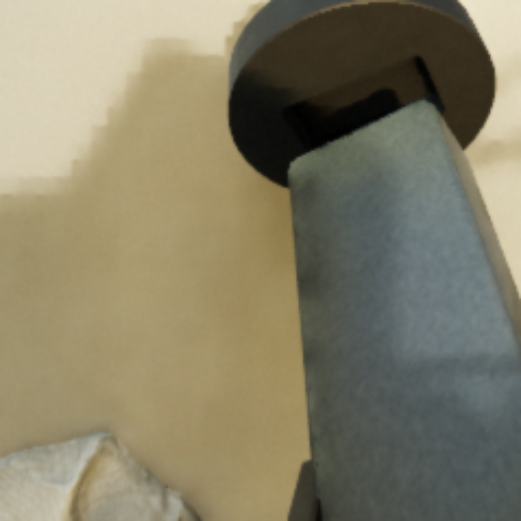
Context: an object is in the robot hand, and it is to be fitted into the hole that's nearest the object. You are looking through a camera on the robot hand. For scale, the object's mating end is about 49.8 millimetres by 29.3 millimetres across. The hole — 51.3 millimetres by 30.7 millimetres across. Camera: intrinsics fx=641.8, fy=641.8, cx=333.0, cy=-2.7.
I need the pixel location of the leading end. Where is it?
(376, 153)
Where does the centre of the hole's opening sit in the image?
(364, 111)
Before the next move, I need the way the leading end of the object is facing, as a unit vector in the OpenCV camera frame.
[-0.12, -0.56, 0.82]
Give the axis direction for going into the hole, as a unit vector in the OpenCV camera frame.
[-0.13, -0.57, 0.81]
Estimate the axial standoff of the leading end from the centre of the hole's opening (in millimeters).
22.5 mm
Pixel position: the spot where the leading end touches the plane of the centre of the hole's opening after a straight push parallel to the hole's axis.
(364, 103)
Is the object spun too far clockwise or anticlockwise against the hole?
anticlockwise
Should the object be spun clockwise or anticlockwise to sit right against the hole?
clockwise
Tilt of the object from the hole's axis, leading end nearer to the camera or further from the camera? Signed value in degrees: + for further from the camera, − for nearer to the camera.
0.8
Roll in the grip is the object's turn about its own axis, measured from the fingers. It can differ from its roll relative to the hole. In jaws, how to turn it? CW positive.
+6.1°
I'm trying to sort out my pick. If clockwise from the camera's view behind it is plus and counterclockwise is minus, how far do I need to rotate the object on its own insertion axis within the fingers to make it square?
6.1°
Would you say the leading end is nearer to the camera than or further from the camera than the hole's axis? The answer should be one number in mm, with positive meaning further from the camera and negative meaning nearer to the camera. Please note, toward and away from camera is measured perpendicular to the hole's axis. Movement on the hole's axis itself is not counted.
-3.7
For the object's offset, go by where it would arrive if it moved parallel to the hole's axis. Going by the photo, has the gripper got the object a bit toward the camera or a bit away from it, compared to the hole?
A bit toward the camera, 3.7 mm.
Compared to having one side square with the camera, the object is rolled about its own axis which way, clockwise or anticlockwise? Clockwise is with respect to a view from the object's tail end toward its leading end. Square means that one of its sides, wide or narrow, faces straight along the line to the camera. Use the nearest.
Anticlockwise
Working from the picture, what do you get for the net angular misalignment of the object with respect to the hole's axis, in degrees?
0.9 degrees
